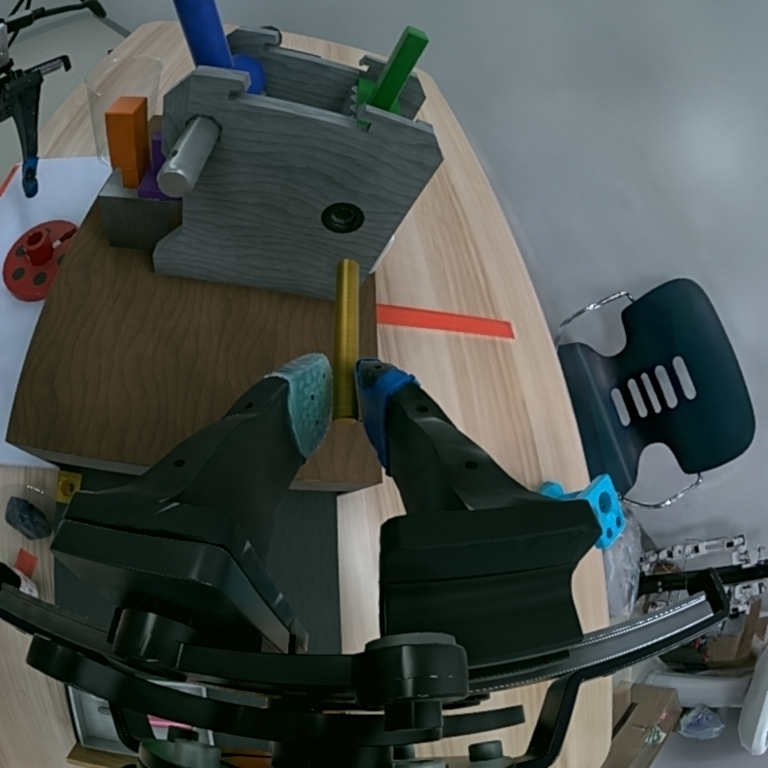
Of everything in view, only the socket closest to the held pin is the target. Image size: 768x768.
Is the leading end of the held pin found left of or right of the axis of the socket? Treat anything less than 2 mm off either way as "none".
Right

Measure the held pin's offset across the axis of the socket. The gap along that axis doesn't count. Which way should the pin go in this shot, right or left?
It should go left.

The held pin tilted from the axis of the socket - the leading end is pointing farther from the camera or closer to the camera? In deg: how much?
Farther, 0.2°

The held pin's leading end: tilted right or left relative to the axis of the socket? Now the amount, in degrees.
Left, 0.9°
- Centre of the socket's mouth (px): (342, 218)
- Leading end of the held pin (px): (347, 265)
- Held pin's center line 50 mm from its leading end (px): (345, 392)
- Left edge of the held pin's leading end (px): (336, 264)
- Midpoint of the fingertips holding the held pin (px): (346, 359)
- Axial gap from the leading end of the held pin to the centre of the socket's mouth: 25.8 mm
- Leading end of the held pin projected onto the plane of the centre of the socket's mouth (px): (350, 218)
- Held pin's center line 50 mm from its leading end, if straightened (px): (343, 392)
